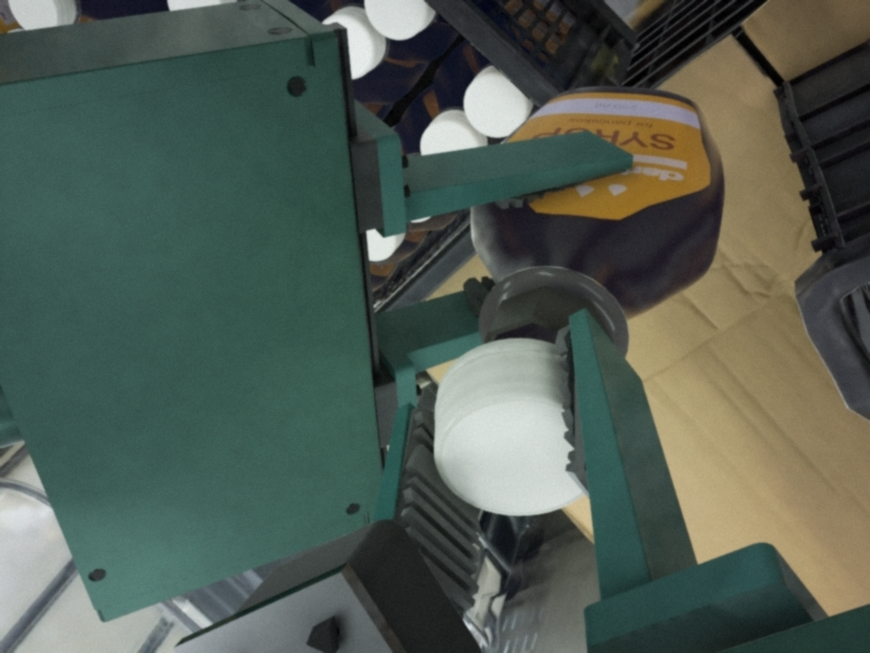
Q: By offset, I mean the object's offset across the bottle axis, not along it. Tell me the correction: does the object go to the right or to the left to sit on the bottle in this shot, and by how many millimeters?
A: To the right, 2.3 millimeters

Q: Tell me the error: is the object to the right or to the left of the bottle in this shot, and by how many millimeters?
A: To the left, 2.3 millimeters

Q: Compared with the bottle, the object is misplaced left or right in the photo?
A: Left

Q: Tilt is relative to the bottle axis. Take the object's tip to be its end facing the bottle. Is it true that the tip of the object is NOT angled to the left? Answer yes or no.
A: no

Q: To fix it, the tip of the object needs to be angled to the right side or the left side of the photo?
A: It needs to be angled to the right side.
